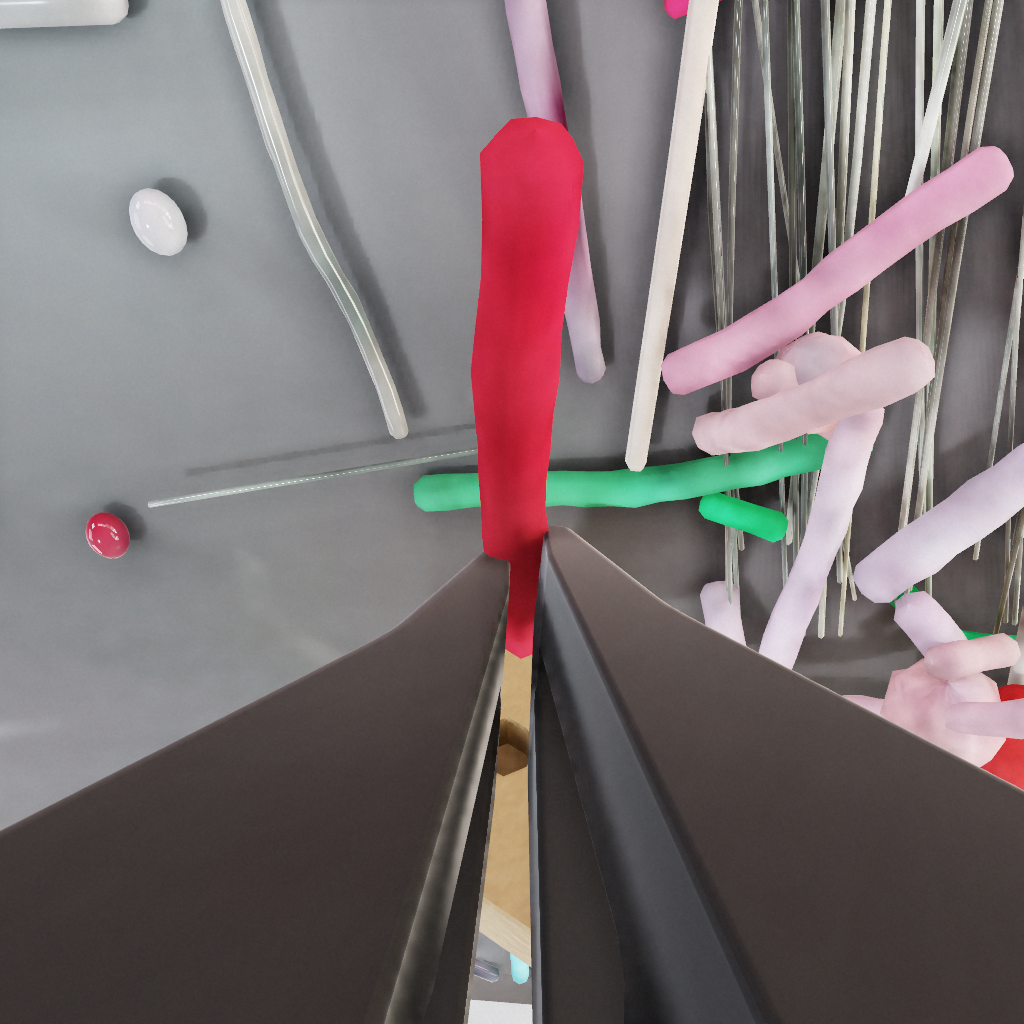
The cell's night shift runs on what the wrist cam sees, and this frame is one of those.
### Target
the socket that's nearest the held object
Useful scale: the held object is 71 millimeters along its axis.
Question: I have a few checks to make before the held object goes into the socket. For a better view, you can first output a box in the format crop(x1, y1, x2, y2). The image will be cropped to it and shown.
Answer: crop(330, 390, 730, 790)
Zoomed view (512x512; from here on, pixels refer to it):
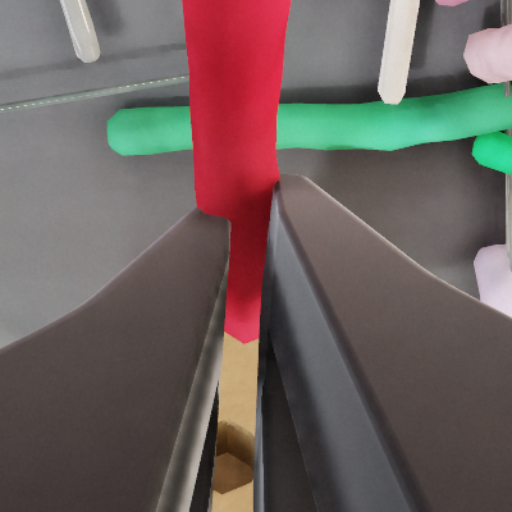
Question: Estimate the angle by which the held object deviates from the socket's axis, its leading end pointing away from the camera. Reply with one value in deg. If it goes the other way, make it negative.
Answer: 4.2
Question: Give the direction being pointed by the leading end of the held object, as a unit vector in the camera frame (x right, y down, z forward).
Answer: [0.00, 0.55, 0.84]
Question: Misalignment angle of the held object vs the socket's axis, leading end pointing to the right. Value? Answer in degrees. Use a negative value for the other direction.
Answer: 0.4
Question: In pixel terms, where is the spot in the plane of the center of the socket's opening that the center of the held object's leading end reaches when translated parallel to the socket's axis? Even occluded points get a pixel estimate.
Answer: (241, 457)
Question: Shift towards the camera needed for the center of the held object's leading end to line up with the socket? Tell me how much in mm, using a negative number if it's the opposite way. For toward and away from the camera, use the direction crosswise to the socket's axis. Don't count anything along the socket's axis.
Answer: 0
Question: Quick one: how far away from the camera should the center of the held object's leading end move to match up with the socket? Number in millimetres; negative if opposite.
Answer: 0
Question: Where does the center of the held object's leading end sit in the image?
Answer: (246, 321)
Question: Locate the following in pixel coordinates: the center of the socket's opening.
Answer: (225, 455)
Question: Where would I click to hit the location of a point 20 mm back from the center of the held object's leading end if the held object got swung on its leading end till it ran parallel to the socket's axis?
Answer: (250, 205)
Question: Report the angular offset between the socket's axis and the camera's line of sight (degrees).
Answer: 22.2
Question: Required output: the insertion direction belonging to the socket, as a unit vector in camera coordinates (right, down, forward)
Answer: [-0.01, 0.60, 0.80]
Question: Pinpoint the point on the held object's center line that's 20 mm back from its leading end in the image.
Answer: (248, 220)
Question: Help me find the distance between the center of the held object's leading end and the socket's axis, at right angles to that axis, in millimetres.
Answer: 2
